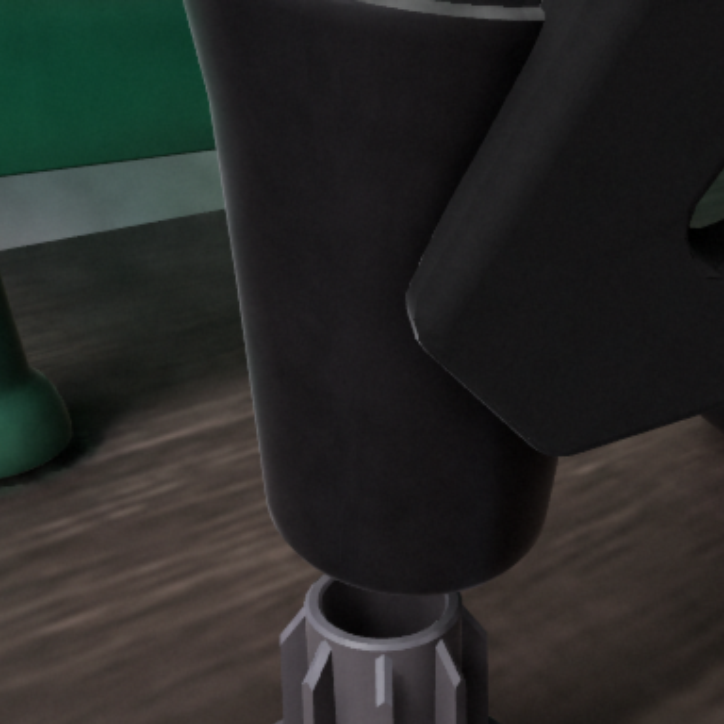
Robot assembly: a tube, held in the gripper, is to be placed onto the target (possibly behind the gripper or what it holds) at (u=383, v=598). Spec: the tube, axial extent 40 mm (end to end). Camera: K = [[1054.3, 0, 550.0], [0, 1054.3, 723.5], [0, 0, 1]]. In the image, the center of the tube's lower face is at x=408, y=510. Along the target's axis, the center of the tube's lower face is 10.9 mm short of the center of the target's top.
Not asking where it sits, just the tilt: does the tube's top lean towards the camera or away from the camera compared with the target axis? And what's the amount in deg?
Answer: 7 degrees towards

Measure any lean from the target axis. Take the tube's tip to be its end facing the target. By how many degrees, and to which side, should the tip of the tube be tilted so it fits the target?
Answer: 3° to the right

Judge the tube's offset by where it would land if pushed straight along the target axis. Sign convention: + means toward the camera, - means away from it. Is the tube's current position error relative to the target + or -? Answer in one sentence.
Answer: The error is +.

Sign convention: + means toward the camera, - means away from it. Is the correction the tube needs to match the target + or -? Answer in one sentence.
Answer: The correction is -.

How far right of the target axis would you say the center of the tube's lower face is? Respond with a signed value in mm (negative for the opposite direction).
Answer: 2.5

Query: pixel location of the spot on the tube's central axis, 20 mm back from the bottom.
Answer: x=417, y=278

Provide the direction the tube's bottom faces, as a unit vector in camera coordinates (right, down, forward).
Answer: [-0.13, 0.64, 0.76]

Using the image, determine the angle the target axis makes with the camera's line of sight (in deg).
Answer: 54

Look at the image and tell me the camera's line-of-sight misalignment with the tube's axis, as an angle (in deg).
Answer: 51

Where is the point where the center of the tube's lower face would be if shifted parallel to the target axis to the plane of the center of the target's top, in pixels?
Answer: x=411, y=615
